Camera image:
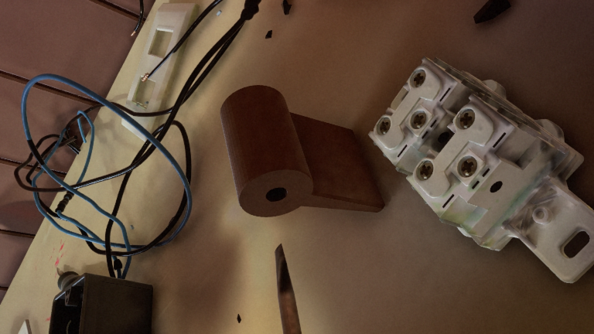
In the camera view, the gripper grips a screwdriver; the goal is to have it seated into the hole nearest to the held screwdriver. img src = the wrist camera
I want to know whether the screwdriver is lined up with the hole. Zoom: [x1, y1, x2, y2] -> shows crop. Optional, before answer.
[180, 124, 390, 334]
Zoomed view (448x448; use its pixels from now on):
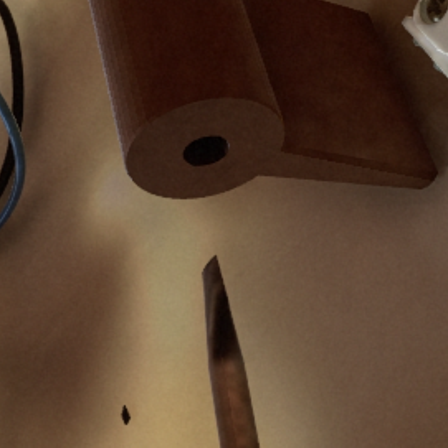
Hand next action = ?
Tilt the screwdriver's back end 3.3° right and 15.4° farther from the camera, pivoting on its leading end. Shift the screwdriver 4.0 mm right and 6.1 mm farther from the camera. Then guide it straight in.
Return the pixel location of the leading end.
(209, 264)
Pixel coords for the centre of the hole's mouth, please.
(206, 151)
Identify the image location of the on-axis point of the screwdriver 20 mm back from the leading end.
(227, 371)
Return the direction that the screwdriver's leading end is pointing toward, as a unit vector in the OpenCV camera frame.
[-0.15, -0.57, 0.81]
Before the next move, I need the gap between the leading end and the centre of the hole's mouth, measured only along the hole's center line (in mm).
24.1
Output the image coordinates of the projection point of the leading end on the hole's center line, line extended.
(240, 276)
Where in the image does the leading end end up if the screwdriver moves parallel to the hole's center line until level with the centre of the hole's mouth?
(176, 136)
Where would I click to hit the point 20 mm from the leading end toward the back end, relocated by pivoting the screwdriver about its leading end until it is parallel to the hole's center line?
(241, 389)
